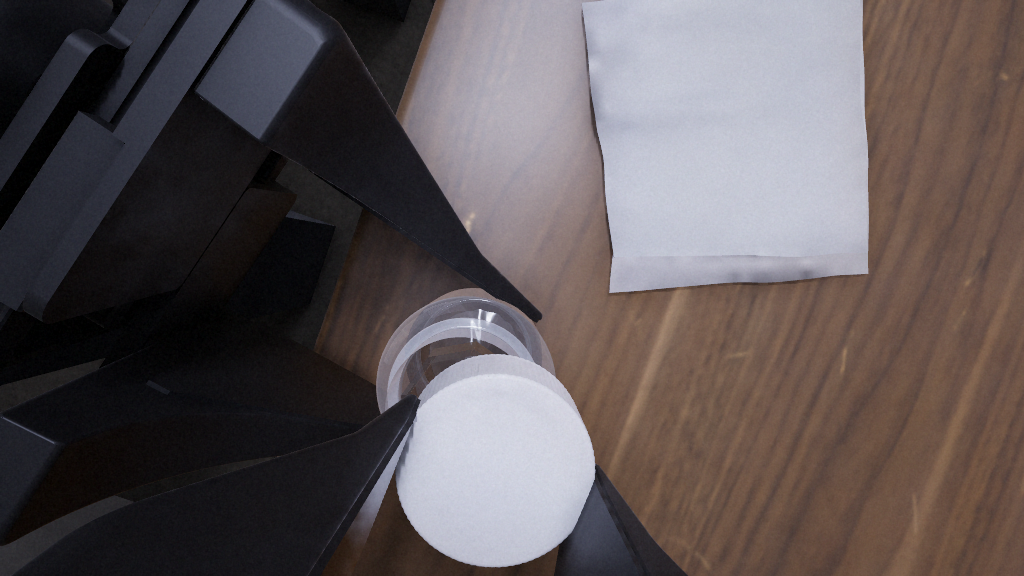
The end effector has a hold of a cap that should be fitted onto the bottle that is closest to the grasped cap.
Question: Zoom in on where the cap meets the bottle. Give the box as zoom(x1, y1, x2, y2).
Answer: zoom(330, 246, 660, 576)
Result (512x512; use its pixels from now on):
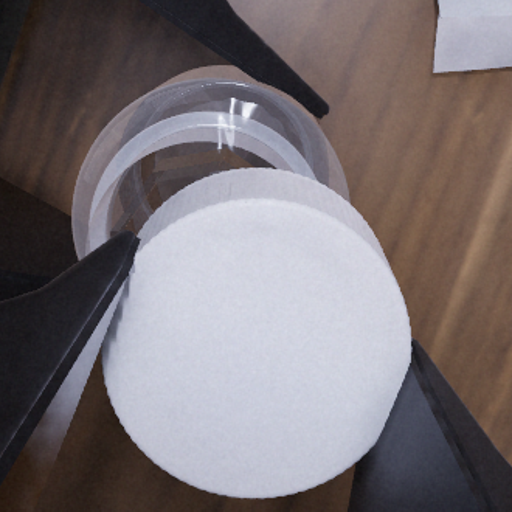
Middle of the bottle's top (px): x=203, y=253
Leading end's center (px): x=256, y=301
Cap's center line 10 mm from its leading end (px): x=256, y=328
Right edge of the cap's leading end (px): x=390, y=313
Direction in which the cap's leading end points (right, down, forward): [-0.03, -0.10, 0.99]
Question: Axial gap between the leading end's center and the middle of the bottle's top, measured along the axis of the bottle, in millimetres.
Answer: Hard to tell from nearly end-on: about 0 to 9 mm. A look from the side would help.
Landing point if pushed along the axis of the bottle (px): x=256, y=293
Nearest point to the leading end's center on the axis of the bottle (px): x=202, y=259
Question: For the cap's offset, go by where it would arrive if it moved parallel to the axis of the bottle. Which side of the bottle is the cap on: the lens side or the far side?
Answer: the far side
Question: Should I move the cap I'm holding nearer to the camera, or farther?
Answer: I should move it nearer.
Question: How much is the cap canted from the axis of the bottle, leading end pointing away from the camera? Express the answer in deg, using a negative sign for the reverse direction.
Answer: -3
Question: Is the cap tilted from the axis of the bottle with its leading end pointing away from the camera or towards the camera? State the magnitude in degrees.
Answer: 3 deg towards
